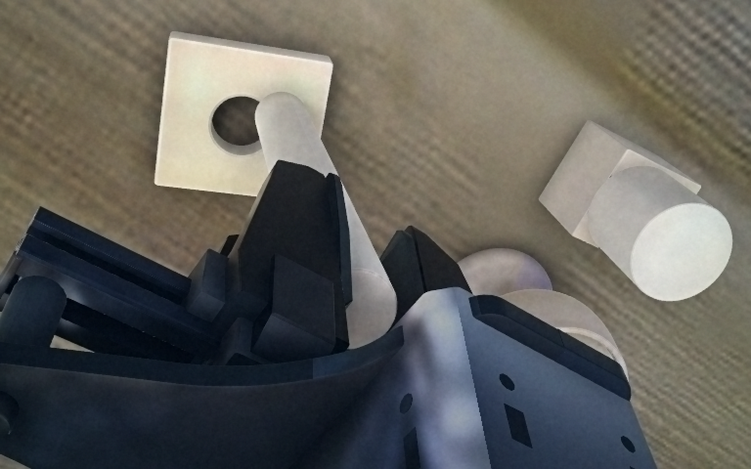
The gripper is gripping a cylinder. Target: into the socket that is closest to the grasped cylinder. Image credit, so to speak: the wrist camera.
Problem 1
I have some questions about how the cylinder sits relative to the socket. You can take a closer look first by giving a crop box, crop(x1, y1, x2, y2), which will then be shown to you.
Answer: crop(160, 0, 410, 250)
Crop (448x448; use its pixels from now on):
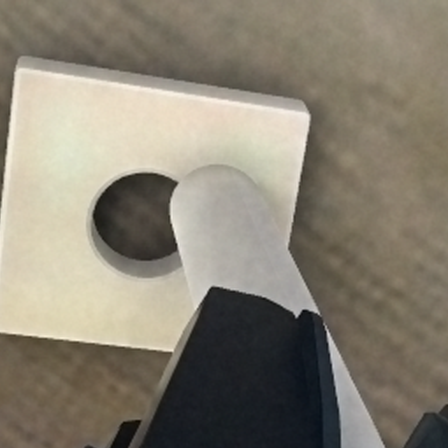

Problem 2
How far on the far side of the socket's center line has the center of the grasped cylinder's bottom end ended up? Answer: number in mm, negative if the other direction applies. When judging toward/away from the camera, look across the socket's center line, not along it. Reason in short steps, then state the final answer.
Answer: Leading end at [216, 209], socket at [146, 226]
Gap along the axis ≈ 1.0 mm
Pushed straight in, it lands at [216, 207]
Its miss has a component of 7.7 px toward the camera
Scale that way ≈ 6.1 px/mm
Offset = 7.7 / 6.1 = 1.3 mm
So: -1.3

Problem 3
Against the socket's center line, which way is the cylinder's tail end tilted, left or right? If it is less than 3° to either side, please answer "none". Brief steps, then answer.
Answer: Leading end at [216, 209]
30 mm back along its center line: [234, 266]
If it were straight, that would be at [231, 269]
The difference has a component of 3.3 px right
At about 7.14 px/mm, that's 3.3 / 7.14 = 0.5 mm
Its tail end leans asin(0.5 / 30) = 1° that way, so its leading end points left
So: none
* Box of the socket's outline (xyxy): [91, 173, 201, 277]
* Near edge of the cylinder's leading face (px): [209, 164]
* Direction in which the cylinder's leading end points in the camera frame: [-0.18, -0.39, 0.90]
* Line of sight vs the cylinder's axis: 16°
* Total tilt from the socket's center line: 1°
